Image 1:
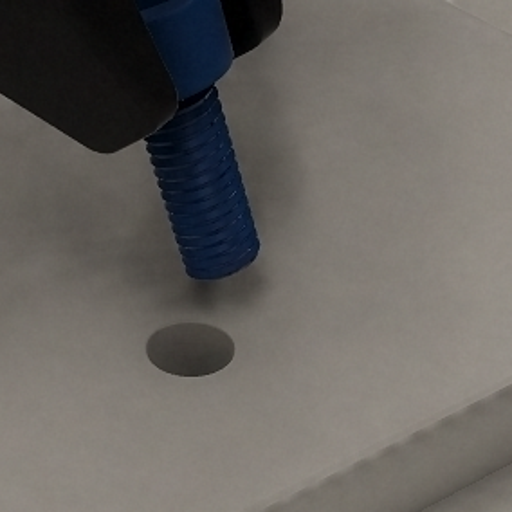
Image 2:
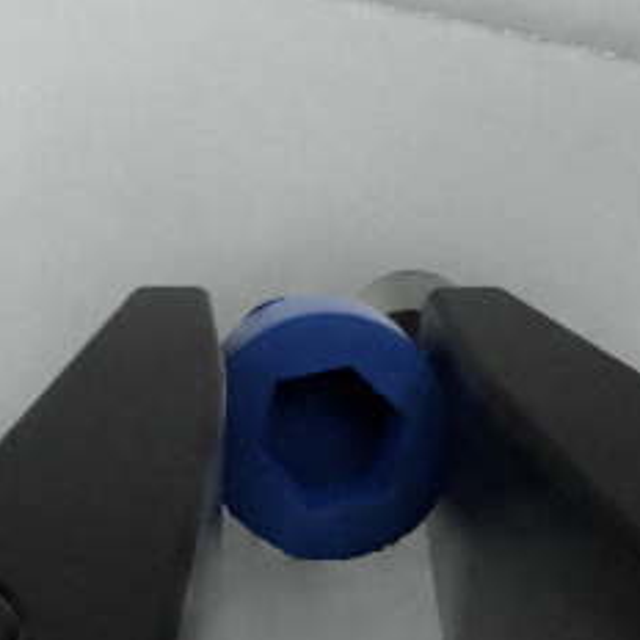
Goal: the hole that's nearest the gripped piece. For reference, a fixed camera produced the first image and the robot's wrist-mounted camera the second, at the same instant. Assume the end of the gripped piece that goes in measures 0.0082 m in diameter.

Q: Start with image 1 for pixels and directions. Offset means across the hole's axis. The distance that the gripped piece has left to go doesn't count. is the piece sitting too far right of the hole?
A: yes

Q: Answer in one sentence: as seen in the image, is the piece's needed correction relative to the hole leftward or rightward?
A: Its needed correction is leftward.

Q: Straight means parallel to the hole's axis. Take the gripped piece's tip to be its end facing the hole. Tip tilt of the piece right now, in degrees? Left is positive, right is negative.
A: -17°

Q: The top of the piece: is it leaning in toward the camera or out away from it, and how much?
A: Out away from the camera, 6 degrees

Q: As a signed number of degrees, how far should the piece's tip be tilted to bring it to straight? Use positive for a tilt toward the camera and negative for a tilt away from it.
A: -6°

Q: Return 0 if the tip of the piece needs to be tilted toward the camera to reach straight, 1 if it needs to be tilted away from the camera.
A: 1

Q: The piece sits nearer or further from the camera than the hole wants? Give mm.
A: Further, 7.7 mm.

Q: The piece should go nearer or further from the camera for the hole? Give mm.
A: Nearer, 7.7 mm.

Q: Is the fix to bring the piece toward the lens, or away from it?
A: Toward the lens, 7.7 mm.
